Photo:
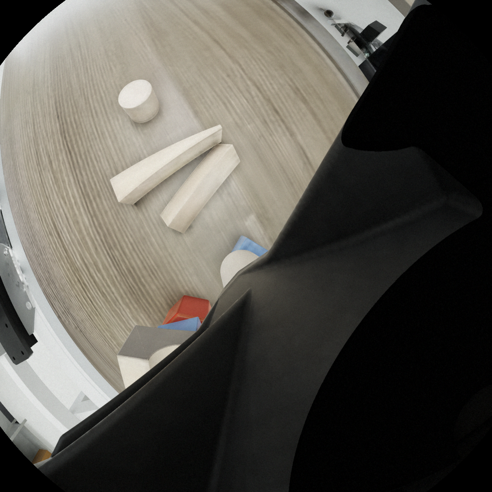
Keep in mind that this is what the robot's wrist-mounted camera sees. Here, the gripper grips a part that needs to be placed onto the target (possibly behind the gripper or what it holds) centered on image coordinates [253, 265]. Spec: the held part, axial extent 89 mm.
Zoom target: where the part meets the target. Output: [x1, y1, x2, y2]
[170, 190, 310, 330]
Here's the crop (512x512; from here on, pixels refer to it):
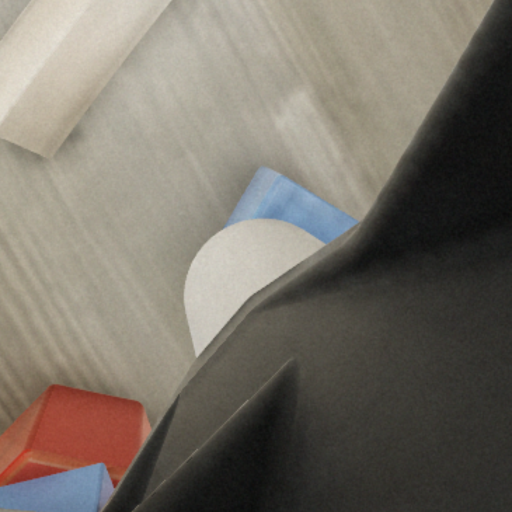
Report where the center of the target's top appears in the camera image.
(306, 276)
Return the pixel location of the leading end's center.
(261, 295)
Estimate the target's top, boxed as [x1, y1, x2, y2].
[201, 173, 406, 374]
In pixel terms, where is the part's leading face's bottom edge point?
(262, 368)
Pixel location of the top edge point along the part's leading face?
(261, 218)
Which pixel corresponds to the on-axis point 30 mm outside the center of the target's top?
(341, 317)
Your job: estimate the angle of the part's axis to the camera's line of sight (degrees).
15.1°
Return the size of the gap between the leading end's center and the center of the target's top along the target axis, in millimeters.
2.1 mm
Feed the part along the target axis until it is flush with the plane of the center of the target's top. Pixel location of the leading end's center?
(260, 292)
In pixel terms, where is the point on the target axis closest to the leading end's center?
(308, 279)
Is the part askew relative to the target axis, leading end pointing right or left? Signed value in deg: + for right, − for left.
-1.5
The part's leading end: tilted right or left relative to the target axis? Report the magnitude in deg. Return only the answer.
Left, 1.5°
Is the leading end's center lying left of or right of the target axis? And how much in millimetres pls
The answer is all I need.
Left, 8.8 mm
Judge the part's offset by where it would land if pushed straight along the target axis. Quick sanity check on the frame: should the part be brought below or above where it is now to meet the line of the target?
Above
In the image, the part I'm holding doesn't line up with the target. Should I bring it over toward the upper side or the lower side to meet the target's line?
upper
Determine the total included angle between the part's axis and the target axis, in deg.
1.7°
